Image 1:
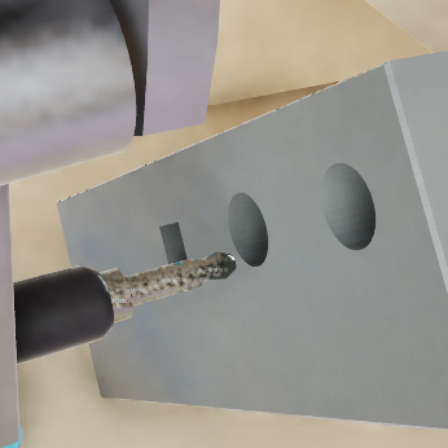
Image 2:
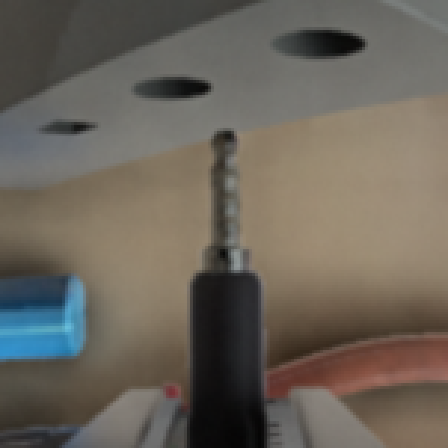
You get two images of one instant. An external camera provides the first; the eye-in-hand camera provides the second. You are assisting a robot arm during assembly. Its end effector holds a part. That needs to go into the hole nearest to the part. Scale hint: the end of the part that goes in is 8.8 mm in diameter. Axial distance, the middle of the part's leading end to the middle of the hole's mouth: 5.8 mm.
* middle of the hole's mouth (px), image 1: [247, 229]
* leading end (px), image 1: [233, 261]
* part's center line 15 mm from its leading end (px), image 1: [118, 294]
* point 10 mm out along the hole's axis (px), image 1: [176, 245]
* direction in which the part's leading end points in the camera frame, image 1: [0.95, -0.22, 0.23]
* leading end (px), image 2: [224, 129]
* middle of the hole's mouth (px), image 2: [171, 88]
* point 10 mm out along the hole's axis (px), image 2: [172, 167]
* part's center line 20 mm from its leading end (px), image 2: [226, 295]
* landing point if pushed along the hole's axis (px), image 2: [224, 83]
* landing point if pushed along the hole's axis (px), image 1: [275, 252]

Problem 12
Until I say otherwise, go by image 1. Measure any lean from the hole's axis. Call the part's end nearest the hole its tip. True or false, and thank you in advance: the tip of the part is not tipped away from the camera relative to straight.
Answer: True

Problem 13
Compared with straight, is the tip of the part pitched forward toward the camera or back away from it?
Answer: The tip is pitched forward toward the camera.

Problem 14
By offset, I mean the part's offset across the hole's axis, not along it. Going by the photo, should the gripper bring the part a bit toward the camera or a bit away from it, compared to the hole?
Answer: A bit away from the camera, 5.4 mm.

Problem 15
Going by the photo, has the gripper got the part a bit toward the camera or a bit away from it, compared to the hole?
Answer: A bit toward the camera, 5.4 mm.

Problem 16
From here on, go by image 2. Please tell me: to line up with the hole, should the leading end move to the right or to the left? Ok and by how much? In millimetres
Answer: 6.1 mm left

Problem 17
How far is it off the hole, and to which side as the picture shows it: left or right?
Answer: 6.1 mm to the right

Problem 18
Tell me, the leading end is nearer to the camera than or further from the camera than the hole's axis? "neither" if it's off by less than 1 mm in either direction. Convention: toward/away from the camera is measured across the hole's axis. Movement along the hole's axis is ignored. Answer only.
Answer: nearer

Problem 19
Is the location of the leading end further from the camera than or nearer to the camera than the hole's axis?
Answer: nearer
